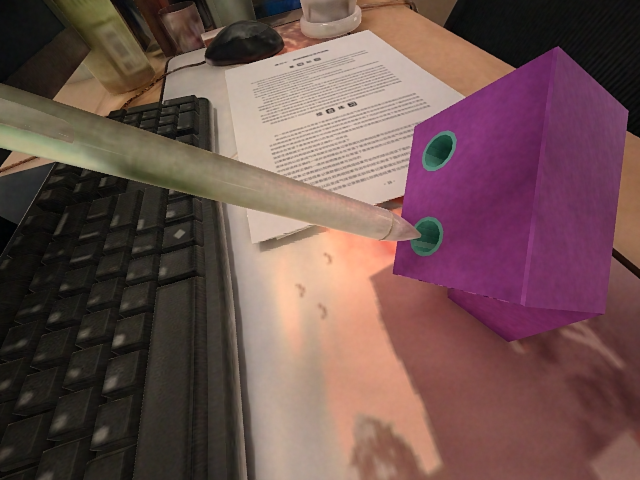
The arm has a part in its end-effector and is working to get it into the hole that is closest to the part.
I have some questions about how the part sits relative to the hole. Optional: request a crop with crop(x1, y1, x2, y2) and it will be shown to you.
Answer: crop(340, 170, 490, 320)
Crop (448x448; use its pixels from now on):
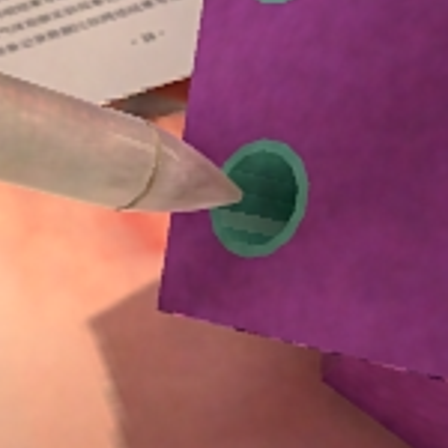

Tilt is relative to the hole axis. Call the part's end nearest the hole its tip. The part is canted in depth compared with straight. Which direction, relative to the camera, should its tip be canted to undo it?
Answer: Toward the camera

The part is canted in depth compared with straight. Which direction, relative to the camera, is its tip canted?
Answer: Away from the camera

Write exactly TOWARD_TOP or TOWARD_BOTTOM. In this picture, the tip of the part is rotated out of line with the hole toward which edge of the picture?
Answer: TOWARD_BOTTOM

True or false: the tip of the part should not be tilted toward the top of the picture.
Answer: False

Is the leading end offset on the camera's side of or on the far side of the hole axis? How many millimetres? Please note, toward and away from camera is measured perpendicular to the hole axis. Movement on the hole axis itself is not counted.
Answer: 0.1 mm to the far side

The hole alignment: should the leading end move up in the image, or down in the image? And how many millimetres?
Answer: 0.2 mm up

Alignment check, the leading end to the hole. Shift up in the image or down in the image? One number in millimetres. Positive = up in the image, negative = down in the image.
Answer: 0.2
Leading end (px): [237, 196]
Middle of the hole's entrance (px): [255, 198]
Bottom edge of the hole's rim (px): [242, 245]
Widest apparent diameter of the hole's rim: 98 px
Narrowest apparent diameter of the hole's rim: 76 px
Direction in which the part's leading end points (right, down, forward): [0.88, 0.19, 0.44]
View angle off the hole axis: 44°
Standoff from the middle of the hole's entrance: 2.6 mm
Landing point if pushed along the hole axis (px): [254, 199]
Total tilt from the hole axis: 4°
